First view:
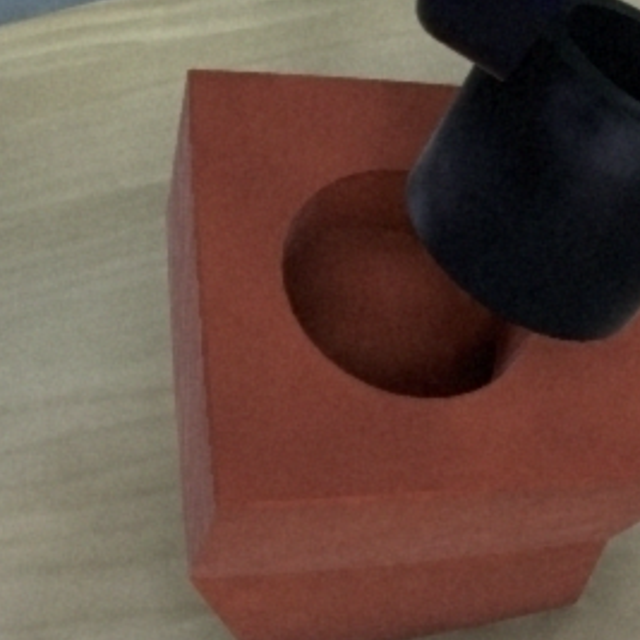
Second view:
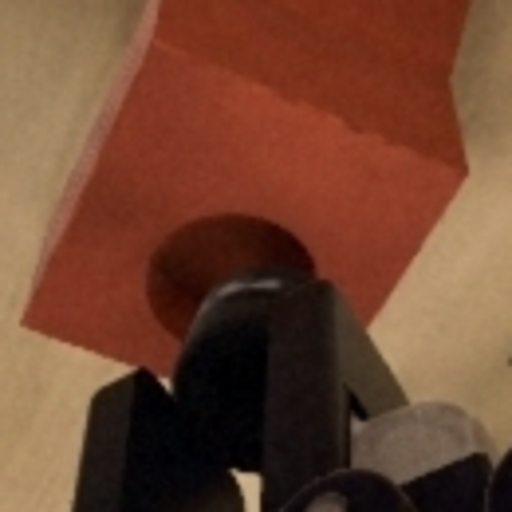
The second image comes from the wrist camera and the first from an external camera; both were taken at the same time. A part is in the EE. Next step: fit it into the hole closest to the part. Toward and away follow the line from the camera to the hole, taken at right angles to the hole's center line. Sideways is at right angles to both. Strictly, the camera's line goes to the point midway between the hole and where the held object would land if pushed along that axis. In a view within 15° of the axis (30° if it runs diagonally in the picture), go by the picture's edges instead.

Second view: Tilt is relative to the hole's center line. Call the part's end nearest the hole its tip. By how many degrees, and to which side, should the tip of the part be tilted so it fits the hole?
6° to the left
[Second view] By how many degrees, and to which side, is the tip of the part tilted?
6° to the right
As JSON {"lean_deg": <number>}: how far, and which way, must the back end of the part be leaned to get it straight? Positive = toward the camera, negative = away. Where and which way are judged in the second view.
{"lean_deg": -14}
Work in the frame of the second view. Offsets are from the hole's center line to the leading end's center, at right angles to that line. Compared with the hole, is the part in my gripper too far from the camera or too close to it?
It's too close to the camera.
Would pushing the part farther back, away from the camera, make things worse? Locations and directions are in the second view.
No
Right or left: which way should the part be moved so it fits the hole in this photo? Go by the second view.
left
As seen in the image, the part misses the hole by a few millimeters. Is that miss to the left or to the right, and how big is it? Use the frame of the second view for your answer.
To the right, 5.6 mm
